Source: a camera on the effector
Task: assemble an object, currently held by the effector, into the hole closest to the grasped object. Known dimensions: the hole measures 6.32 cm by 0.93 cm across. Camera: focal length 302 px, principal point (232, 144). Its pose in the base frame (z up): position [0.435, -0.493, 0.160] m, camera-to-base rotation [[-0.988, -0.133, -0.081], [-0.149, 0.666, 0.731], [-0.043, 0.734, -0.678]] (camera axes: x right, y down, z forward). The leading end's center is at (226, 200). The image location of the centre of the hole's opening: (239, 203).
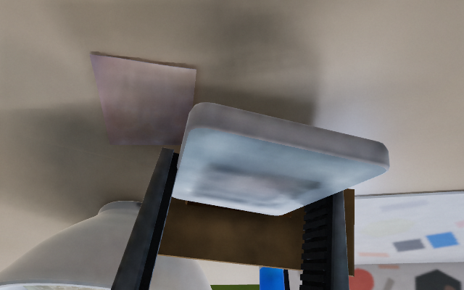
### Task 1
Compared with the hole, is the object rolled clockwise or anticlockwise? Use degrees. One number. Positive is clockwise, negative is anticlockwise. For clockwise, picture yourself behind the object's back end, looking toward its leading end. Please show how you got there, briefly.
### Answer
Across its leading end, its midline runs from (174, 191) to (275, 209)
Matched to the hole, that would run from (174, 192) to (276, 207)
So it's rolled about 2° clockwise
So: 2
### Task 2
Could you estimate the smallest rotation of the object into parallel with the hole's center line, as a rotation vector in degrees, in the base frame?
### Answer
[-7, 3, 6]
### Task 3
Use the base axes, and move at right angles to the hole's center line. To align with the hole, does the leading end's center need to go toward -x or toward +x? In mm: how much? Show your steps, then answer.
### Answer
Move to the right ≈ 8.6 mm, along [-0.99, -0.05, -0.10]
Move toward the bottom of the picture ≈ 0.7 mm, along [-0.11, 0.45, 0.89]
x: 8.6 × -0.99 + 0.7 × -0.11 = -8.6 mm
So: -x, 8.6 mm
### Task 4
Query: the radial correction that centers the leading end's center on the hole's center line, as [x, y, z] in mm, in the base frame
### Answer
[-8.6, -0.1, -0.2]
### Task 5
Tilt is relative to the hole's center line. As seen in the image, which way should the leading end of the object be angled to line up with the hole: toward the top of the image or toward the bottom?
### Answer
top
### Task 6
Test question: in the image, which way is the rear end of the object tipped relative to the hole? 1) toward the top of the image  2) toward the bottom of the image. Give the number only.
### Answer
1
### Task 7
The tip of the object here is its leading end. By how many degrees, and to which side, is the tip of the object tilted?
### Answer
7° to the left
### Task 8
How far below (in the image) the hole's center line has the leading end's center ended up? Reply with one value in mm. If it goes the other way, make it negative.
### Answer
-0.7
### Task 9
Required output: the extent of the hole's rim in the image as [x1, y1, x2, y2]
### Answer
[184, 188, 292, 217]
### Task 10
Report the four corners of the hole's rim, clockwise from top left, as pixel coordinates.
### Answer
(187, 188), (292, 201), (291, 217), (184, 204)
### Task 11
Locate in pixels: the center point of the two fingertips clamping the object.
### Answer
(251, 163)
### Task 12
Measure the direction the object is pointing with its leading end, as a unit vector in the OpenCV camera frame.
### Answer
[-0.24, 0.36, 0.90]
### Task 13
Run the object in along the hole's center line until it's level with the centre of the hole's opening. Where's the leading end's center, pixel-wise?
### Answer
(225, 201)
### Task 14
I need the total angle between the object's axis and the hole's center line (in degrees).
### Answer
10°
